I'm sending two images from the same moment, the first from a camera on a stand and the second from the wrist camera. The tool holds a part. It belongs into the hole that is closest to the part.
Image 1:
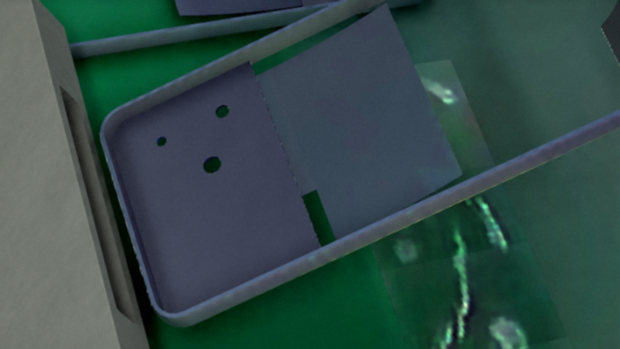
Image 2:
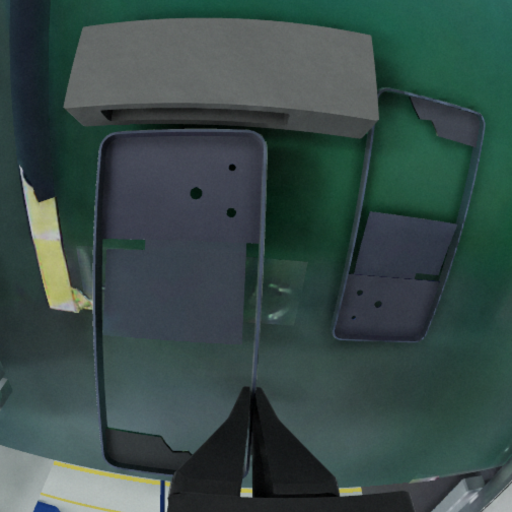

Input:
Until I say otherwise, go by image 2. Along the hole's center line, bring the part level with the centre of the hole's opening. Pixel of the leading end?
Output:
(183, 122)
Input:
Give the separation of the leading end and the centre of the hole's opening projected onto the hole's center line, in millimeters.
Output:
4.2 mm
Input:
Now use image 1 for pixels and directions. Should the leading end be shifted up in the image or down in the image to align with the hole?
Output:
Up
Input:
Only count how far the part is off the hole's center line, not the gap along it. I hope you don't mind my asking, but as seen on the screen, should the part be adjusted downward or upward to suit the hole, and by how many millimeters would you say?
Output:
Upward, 10.1 mm
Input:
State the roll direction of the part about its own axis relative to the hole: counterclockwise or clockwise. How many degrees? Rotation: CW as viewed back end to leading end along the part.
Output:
Counterclockwise, 0.9°
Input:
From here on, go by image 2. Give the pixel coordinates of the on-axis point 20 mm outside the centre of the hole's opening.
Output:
(189, 157)
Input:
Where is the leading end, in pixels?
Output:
(182, 130)
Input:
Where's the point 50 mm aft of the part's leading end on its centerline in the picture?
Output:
(176, 239)
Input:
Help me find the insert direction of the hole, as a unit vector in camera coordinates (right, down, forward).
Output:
[0.07, -1.00, -0.03]
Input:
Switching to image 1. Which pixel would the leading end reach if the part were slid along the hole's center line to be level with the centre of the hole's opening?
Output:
(115, 230)
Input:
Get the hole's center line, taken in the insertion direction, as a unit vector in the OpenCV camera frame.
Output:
[-0.89, 0.43, 0.17]
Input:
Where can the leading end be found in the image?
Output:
(128, 224)
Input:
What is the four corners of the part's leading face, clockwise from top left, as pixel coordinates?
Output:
(95, 127), (105, 139), (163, 326), (152, 316)
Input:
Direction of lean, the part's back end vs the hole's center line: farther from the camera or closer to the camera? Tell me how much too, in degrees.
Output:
Farther, 2.9°
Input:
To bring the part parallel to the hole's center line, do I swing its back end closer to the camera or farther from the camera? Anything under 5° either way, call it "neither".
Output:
neither
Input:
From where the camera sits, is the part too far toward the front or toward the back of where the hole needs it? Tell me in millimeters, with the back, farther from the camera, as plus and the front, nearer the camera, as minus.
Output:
+4.1 mm
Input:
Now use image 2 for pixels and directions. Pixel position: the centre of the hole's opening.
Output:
(193, 114)
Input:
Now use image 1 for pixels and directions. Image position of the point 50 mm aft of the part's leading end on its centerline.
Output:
(281, 150)
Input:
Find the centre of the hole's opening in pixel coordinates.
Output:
(96, 201)
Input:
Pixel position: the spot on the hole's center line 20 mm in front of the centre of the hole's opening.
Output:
(157, 171)
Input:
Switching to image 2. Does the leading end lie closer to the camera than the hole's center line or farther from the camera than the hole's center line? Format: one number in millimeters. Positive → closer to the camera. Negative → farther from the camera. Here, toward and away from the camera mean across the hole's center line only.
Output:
-10.1
